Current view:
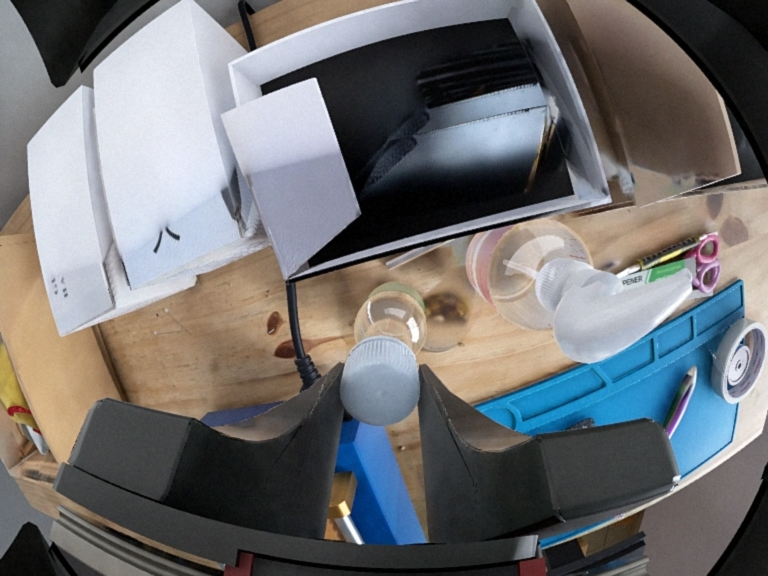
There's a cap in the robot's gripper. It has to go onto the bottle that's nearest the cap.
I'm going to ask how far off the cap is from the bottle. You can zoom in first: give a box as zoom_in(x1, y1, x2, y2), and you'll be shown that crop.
zoom_in(310, 300, 440, 430)
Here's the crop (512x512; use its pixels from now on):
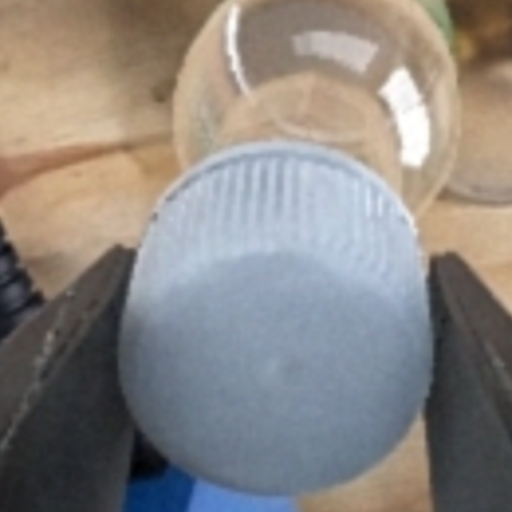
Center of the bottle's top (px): [292, 212]
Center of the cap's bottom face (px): [280, 269]
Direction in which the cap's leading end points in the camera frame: [0.02, -0.24, 0.97]
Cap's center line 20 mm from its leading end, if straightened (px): [263, 347]
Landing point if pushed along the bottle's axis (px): [293, 213]
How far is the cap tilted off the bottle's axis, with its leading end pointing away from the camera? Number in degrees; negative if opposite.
-4
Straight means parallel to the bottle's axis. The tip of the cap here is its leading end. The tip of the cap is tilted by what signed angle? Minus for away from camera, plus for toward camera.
+4°
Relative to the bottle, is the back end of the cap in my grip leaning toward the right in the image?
Yes
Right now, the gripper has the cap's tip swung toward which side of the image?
Left
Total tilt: 5°
